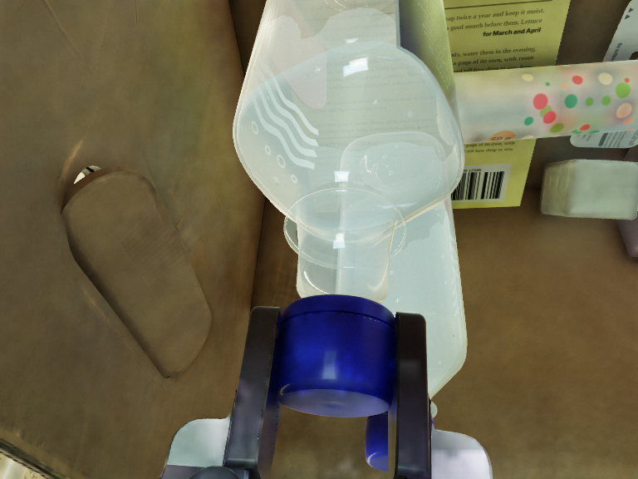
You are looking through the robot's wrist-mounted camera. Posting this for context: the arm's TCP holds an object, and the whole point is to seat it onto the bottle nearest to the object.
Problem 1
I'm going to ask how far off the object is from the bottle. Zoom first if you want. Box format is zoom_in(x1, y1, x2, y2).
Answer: zoom_in(220, 180, 470, 430)
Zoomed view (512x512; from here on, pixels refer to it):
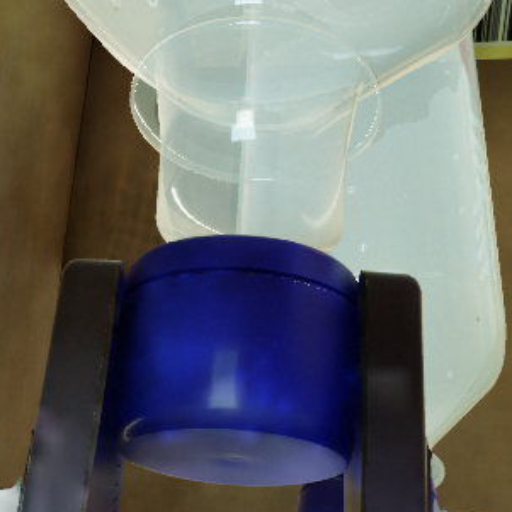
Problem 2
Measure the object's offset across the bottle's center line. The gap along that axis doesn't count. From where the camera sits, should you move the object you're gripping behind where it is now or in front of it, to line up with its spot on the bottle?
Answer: In front
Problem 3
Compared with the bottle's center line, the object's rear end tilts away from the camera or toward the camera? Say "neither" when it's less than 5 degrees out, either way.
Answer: away
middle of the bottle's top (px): (248, 226)
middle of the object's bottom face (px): (243, 280)
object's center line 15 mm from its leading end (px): (236, 401)
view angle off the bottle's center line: 56 degrees
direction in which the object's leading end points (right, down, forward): [0.07, -0.86, 0.51]
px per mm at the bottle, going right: 8.2
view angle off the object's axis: 68 degrees
